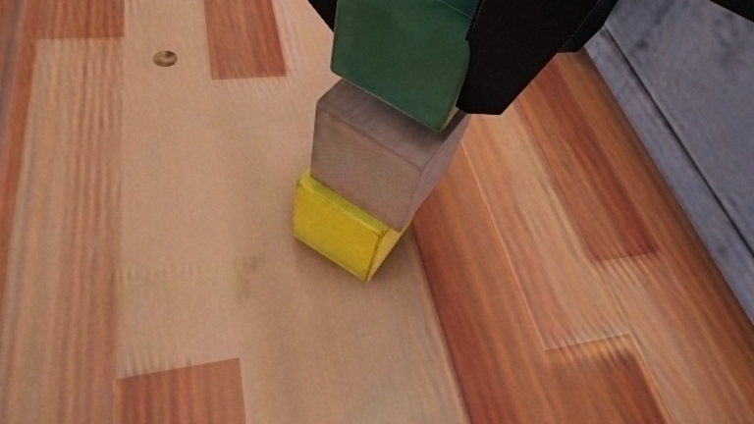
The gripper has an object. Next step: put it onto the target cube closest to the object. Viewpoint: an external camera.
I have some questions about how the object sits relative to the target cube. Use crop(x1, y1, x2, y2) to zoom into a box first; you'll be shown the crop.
crop(260, 0, 530, 270)
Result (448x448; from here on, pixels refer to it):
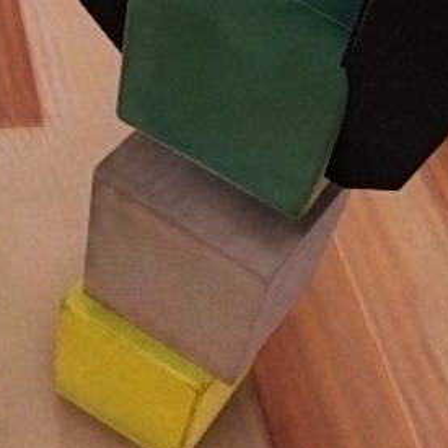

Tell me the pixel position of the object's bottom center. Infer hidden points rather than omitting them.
(255, 111)

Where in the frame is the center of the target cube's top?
(234, 163)

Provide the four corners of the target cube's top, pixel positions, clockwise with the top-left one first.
(90, 167), (202, 64), (368, 158), (272, 278)

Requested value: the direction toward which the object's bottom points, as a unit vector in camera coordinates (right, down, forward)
[-0.16, 0.52, 0.84]

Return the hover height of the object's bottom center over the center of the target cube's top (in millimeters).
8.2 mm

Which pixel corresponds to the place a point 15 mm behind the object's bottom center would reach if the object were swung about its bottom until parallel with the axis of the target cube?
(281, 19)

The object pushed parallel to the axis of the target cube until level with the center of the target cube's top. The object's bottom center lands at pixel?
(243, 153)

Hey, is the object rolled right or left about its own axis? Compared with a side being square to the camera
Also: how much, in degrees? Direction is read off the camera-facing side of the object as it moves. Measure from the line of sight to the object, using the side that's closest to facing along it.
left, 17.8°

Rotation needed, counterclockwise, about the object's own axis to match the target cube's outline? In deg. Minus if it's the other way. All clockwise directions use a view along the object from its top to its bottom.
-1.9

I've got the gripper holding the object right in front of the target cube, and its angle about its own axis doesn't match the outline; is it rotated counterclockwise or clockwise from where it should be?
It's rotated 1.9° counterclockwise from where it should be.

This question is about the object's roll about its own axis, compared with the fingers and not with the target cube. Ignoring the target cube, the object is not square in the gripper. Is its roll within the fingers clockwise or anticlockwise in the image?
Anticlockwise

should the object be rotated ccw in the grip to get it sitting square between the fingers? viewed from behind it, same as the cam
no

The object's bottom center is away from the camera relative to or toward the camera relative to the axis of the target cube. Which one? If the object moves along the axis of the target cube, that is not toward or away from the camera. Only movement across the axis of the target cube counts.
away

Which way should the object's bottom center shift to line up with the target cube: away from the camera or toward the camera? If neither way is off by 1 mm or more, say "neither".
toward
